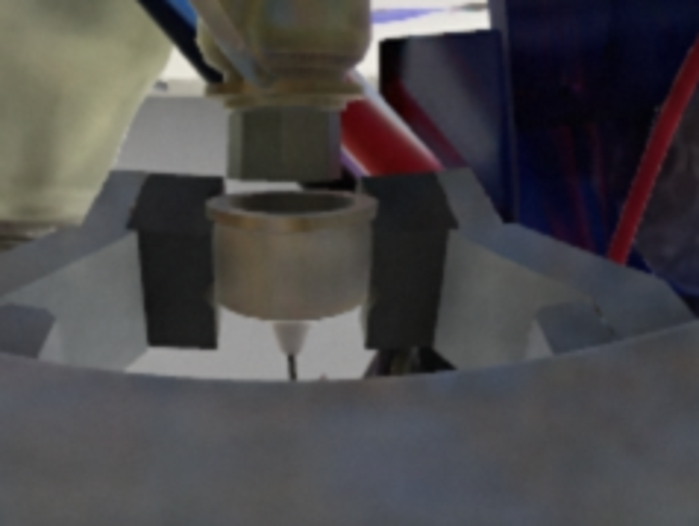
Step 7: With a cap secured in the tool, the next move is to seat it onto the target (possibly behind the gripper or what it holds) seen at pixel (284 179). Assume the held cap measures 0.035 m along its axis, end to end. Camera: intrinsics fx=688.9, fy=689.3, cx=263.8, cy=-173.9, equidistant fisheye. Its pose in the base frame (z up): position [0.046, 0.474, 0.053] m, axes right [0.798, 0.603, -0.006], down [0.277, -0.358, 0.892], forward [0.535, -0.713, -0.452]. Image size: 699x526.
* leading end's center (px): (291, 202)
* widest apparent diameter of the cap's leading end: 171 px
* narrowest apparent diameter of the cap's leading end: 28 px
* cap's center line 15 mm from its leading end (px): (291, 320)
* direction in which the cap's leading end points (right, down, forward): [0.00, -0.93, 0.37]
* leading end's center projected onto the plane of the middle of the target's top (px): (291, 181)
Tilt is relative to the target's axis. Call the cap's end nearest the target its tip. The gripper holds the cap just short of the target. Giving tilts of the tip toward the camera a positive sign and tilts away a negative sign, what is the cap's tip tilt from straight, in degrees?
+5.4°
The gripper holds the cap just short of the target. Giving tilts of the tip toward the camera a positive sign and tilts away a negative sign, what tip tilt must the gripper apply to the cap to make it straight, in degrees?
-5.4°
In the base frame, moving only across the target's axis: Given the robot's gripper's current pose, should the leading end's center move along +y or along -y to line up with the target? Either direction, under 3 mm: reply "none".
-y
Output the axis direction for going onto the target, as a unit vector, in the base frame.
[0.00, 0.00, -1.00]
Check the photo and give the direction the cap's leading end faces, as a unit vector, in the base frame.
[-0.06, 0.07, -1.00]
